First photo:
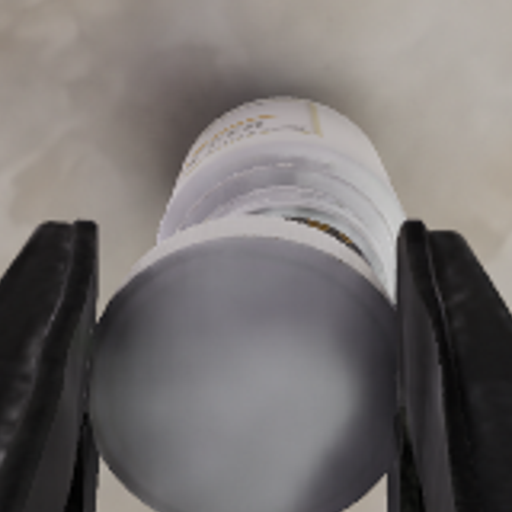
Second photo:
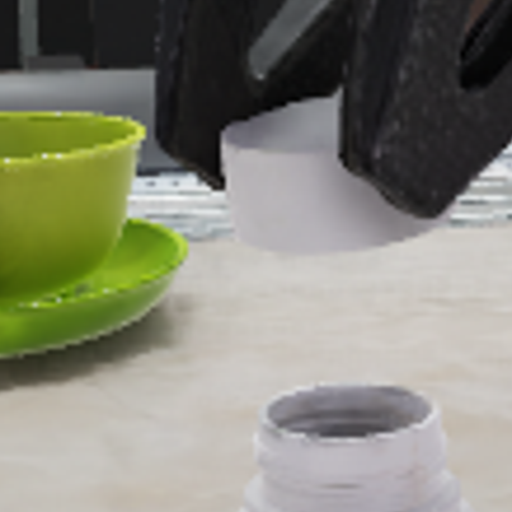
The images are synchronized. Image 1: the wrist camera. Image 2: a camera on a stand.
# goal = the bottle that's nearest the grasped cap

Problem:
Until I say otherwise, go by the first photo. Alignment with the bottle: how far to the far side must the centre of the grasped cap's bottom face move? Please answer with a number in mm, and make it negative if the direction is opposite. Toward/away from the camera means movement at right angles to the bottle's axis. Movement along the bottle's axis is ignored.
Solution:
+3.5

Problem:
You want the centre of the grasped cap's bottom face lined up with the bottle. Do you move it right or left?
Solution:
right

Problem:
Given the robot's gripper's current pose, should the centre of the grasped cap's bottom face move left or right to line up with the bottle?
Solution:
right

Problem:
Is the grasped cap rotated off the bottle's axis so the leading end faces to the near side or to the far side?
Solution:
far side

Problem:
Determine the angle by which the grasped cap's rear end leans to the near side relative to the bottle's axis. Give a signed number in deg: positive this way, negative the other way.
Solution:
+7
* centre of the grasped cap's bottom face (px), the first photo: (250, 358)
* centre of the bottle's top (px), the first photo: (285, 302)
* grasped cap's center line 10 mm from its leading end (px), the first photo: (249, 385)
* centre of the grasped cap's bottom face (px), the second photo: (345, 217)
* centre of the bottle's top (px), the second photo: (348, 409)
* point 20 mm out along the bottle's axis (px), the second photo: (342, 265)
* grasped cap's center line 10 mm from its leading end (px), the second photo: (335, 141)
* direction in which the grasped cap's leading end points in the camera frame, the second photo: [0.10, 0.99, 0.13]
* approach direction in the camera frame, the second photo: [0.02, 1.00, 0.03]
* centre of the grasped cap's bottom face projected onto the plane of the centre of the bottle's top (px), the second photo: (353, 421)
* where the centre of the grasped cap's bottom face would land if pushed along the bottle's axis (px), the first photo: (255, 275)

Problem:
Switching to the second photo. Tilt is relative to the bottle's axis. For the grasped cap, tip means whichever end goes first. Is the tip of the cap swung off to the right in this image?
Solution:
Yes.

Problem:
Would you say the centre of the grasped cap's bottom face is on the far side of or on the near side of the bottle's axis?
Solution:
near side

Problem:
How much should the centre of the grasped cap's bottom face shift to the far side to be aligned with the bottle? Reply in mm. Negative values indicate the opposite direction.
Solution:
+4.9
